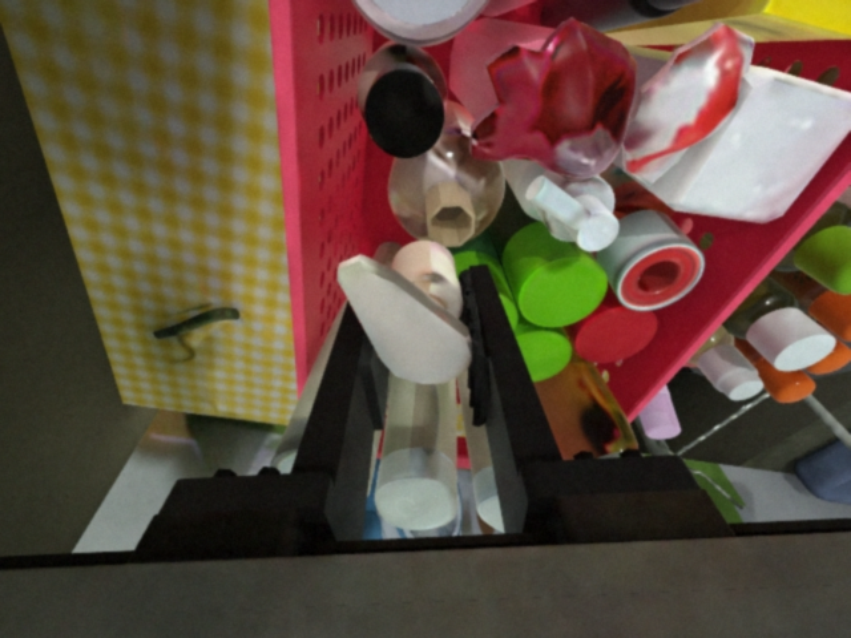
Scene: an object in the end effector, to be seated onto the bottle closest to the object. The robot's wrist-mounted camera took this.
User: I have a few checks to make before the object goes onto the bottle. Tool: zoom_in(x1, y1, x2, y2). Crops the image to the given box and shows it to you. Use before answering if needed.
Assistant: zoom_in(320, 150, 550, 380)
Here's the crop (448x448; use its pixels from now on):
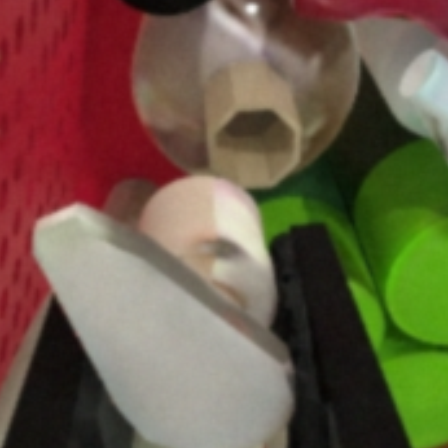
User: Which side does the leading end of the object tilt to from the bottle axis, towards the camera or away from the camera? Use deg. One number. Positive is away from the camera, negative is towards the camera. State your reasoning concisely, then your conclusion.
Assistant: If it were straight, the object would be seen about 33° from end-on
It's seen about 33° from end-on
Its tail end leans 33 - 33 = 0°
=> 0
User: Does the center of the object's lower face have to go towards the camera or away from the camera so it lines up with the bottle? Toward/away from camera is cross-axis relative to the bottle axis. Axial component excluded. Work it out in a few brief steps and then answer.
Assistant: Leading end at [200, 230], bottle at [254, 146]
Gap along the axis ≈ 16.9 mm
Pushed straight on, it lands at [198, 186]
Its miss has a component of 32.2 px away from the camera
Scale that way ≈ 4.37 px/mm
Offset = 32.2 / 4.37 = 7.4 mm
=> towards
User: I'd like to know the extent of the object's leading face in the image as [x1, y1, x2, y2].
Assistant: [139, 176, 261, 279]
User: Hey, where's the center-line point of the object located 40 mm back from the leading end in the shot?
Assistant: [210, 377]
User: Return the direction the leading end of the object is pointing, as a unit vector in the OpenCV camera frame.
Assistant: [-0.04, -0.66, 0.75]
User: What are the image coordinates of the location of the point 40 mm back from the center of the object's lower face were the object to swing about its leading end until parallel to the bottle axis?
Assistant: [209, 376]
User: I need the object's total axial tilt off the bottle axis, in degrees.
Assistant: 1°
